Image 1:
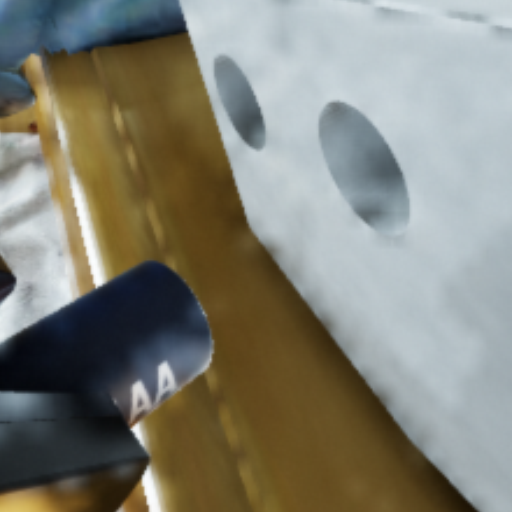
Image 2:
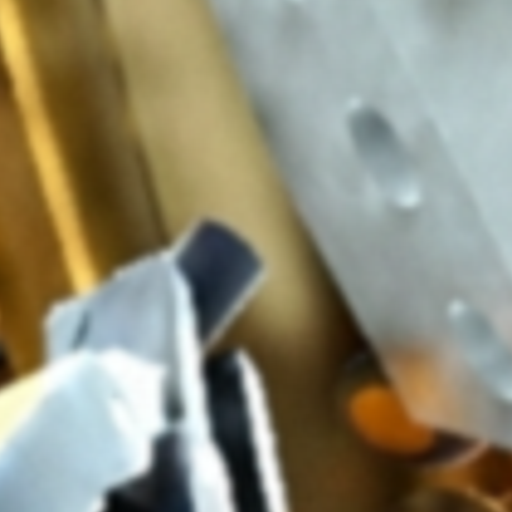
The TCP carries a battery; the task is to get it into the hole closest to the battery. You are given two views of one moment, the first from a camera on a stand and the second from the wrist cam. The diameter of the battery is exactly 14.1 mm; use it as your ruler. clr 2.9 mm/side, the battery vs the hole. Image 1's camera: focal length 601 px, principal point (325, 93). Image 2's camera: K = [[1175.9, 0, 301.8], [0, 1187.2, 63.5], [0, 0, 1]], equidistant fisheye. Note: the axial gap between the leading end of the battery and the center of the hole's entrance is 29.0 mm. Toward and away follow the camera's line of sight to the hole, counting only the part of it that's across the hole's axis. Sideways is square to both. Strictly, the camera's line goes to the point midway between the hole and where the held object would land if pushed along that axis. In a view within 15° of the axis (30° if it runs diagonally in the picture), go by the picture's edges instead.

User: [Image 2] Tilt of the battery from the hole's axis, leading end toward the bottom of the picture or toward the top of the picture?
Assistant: up

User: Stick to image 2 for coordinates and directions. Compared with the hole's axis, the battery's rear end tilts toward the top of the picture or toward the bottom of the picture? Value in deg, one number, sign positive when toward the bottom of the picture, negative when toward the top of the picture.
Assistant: 20

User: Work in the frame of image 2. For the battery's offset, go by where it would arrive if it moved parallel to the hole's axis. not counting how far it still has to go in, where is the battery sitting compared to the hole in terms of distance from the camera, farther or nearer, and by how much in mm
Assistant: farther, 5 mm

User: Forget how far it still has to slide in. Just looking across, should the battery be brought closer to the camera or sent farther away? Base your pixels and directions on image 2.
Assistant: closer

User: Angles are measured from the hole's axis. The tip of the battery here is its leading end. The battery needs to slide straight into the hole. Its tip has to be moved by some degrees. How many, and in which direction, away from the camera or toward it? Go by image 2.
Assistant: 7 degrees, toward the camera.

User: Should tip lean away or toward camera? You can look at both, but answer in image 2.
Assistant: toward

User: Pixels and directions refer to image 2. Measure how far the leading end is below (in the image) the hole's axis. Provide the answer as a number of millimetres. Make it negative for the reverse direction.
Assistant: 0

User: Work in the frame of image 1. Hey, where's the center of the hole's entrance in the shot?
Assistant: (360, 169)

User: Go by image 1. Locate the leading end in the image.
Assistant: (174, 313)

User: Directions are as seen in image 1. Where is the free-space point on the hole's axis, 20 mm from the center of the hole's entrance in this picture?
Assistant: (229, 240)

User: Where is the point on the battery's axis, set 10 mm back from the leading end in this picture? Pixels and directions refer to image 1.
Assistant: (96, 366)

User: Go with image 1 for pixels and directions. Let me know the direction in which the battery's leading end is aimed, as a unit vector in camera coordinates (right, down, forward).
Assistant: [0.62, -0.27, 0.73]

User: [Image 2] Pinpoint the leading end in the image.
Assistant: (232, 245)

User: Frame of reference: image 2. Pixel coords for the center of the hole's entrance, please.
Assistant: (382, 153)

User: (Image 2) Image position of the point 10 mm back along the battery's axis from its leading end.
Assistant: (196, 291)

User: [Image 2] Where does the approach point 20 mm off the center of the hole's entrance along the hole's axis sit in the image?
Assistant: (283, 212)

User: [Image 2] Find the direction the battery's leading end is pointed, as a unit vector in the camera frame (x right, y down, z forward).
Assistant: [0.57, -0.68, 0.47]

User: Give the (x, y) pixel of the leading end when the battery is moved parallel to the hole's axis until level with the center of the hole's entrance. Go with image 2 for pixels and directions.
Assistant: (374, 161)

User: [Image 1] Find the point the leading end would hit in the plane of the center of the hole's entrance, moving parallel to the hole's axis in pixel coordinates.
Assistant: (371, 200)

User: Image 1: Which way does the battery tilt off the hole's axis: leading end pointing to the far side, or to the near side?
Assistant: far side

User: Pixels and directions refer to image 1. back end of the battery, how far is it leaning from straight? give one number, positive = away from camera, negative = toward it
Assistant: -21°
